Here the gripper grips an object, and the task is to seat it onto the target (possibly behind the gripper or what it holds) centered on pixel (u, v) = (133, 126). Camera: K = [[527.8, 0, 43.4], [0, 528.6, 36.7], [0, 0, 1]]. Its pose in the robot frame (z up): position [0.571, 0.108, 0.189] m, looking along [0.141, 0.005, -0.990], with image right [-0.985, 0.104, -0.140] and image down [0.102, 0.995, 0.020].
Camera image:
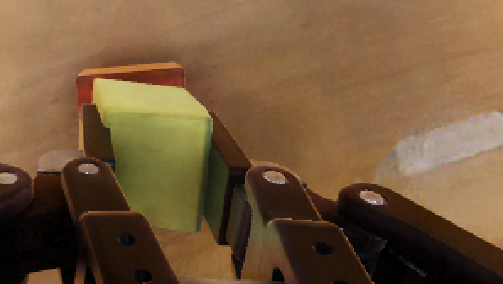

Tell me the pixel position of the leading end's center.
[135, 130]
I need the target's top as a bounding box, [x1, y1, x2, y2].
[73, 66, 195, 184]
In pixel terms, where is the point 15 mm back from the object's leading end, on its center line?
[138, 149]
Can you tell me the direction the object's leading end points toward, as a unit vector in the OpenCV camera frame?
[0.11, -0.21, 0.97]
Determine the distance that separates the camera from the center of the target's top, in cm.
18.4 cm
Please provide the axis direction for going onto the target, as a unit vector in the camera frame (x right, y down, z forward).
[0.14, -0.02, 0.99]
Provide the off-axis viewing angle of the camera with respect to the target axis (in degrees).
11°
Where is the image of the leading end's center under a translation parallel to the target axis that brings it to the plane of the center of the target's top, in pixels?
[134, 126]
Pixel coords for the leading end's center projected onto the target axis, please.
[133, 129]
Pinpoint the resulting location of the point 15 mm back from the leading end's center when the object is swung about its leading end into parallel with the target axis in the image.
[137, 139]
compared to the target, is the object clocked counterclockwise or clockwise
clockwise
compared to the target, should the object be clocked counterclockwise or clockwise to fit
counterclockwise
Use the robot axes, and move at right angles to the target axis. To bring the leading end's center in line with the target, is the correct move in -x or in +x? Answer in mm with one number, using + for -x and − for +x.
-0.5
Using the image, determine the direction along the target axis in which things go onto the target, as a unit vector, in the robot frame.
[0.00, 0.00, -1.00]
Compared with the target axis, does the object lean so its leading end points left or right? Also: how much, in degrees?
Left, 2°
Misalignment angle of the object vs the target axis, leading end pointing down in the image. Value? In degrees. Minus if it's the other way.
-11
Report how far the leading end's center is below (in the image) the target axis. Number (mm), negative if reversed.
0.1
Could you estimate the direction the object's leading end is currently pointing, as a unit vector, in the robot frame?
[0.01, -0.20, -0.98]
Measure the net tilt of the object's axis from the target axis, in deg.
11°
